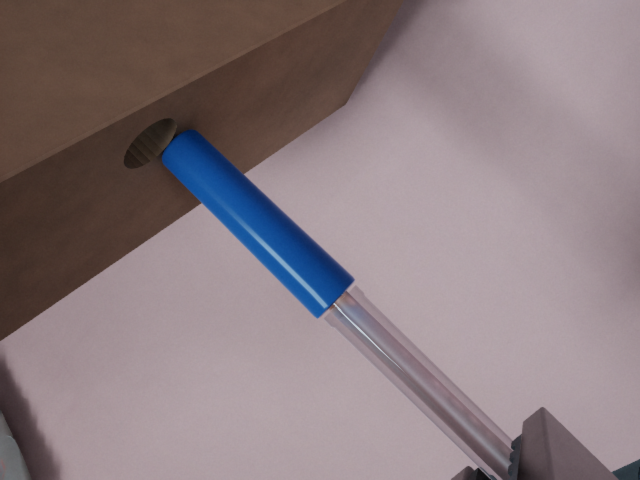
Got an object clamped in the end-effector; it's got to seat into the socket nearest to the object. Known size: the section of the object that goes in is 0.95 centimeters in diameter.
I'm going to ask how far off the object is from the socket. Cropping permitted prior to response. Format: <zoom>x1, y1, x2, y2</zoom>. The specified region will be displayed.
<zoom>110, 80, 330, 300</zoom>
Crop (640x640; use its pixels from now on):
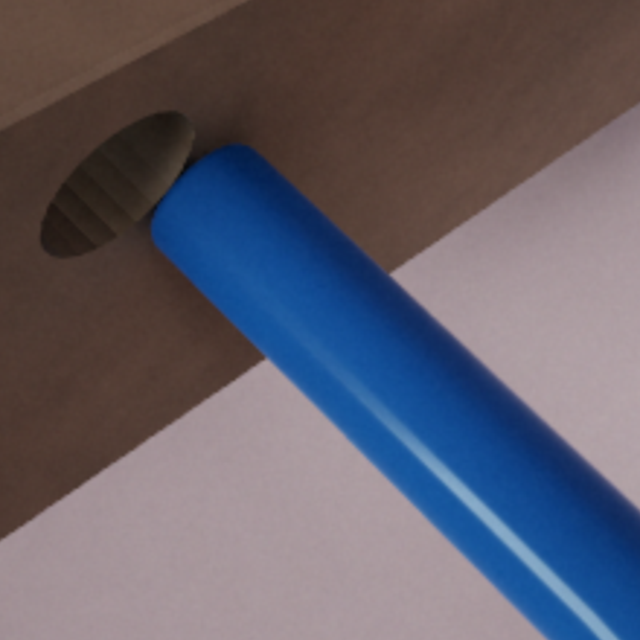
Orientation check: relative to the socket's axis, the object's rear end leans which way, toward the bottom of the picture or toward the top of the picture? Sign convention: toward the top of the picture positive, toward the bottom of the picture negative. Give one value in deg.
+1
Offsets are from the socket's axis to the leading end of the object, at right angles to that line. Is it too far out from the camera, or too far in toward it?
Too far out from the camera, 8 mm.
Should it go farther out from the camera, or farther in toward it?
Farther in toward the camera, 8 mm.
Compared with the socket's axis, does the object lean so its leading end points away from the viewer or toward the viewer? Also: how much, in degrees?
1° toward
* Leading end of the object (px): (196, 188)
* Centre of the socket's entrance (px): (118, 186)
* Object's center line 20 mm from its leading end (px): (419, 404)
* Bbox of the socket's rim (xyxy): [39, 111, 194, 258]
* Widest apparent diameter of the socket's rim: 197 px
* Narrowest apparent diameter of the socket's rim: 82 px
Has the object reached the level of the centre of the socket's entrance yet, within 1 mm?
Yes
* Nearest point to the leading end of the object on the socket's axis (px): (120, 188)
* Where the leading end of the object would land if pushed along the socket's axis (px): (194, 186)
